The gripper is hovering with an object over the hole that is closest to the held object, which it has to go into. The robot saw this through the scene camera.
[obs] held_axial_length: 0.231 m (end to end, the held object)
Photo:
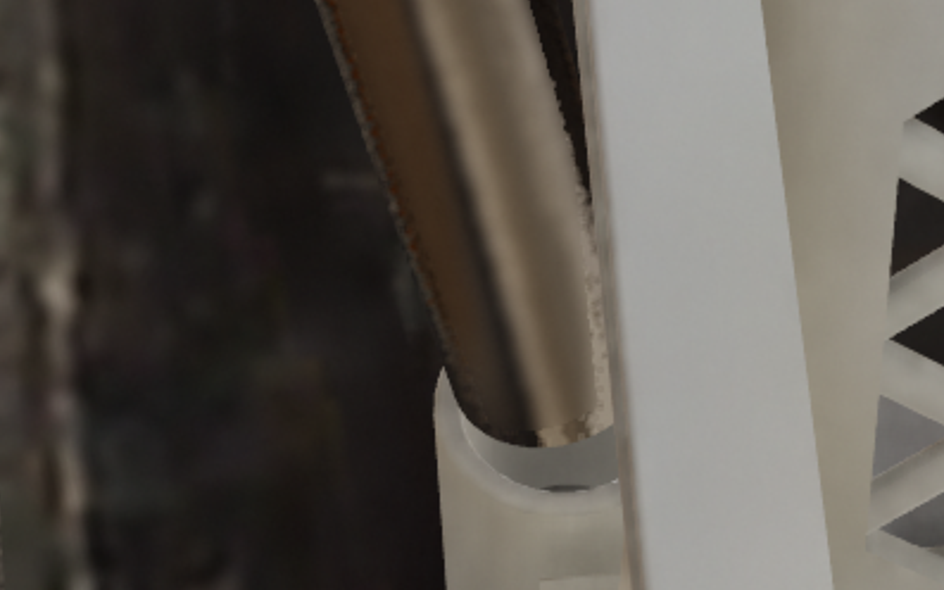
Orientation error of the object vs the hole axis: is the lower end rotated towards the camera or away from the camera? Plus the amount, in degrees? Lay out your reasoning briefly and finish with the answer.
Lower end at (552,363)
30 mm back along its center line: (472,110)
If it were straight, that would be at (546,141)
The difference has a component of 37.3 px away from the camera
At about 11.8 px/mm, that's 37.3 / 11.8 = 3.2 mm
Its upper end leans asin(3.2 / 30) = 6° that way, so its lower end points towards the camera
So: 6 degrees towards
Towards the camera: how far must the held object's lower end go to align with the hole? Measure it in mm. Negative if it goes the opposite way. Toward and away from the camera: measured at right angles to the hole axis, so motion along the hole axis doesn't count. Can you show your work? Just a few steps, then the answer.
Lower end at (552,363), hole at (565,399)
Gap along the axis ≈ 9.3 mm
Pushed straight in, it lands at (553,425)
Its miss has a component of 25.7 px towards the camera
Scale that way ≈ 11.07 px/mm
Offset = 25.7 / 11.07 = 2.3 mm
So: -2.3
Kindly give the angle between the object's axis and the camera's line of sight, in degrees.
38
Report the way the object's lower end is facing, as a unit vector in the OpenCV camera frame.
[0.12, 0.60, 0.79]
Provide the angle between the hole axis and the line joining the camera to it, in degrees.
31
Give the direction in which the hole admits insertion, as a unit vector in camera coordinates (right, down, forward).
[-0.06, 0.53, 0.85]
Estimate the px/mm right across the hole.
12.8
